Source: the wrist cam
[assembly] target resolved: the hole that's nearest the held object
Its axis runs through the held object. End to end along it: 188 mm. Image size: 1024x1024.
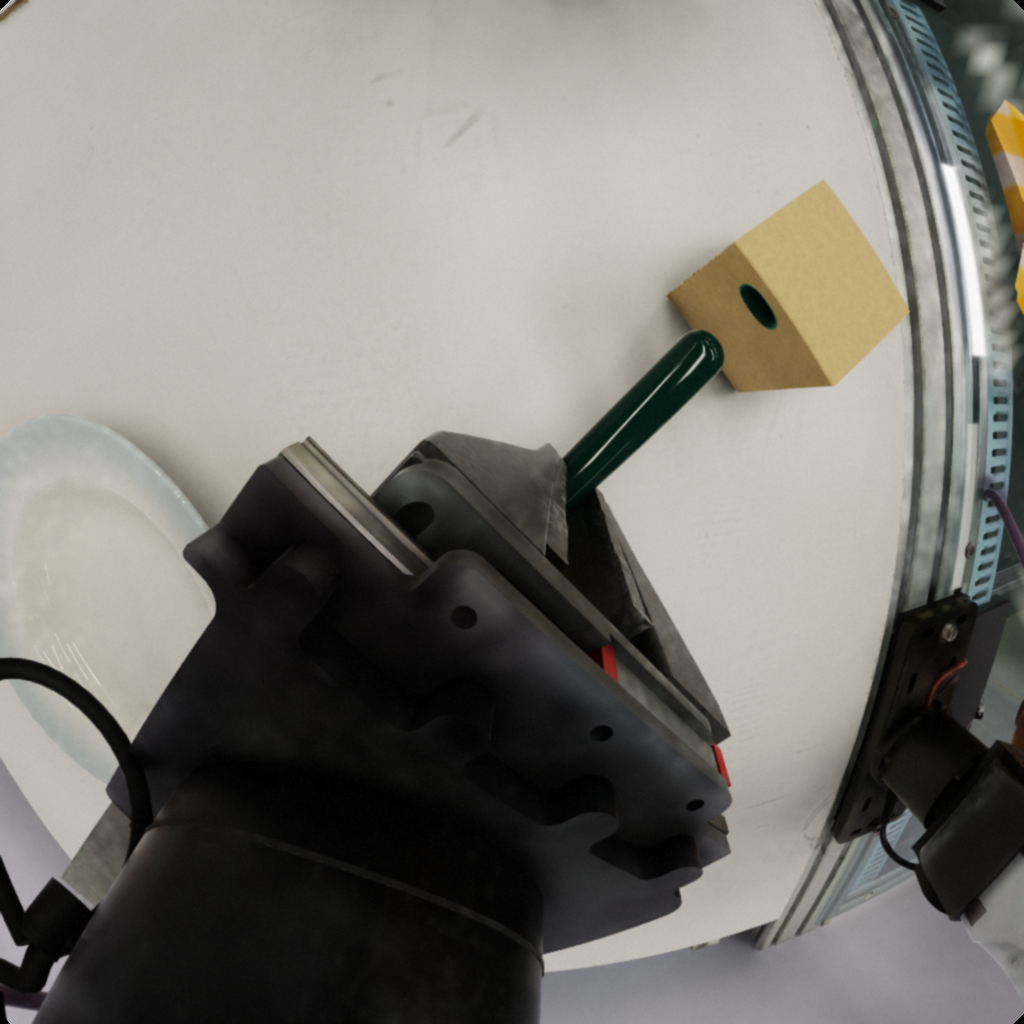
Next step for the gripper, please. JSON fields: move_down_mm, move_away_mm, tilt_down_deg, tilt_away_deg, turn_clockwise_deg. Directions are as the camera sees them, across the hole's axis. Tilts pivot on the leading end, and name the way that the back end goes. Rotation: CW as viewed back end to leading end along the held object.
{"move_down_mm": 0.3, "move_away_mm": 3.0, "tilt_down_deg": -5, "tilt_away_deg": -1, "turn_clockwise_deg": 0}
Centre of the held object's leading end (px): (715, 339)
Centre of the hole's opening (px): (758, 306)
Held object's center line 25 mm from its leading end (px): (655, 398)
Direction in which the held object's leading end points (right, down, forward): [0.71, -0.69, -0.15]
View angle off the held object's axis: 68 degrees
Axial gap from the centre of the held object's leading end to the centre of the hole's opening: 20.0 mm
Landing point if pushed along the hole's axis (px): (761, 302)
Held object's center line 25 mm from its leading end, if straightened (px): (650, 392)
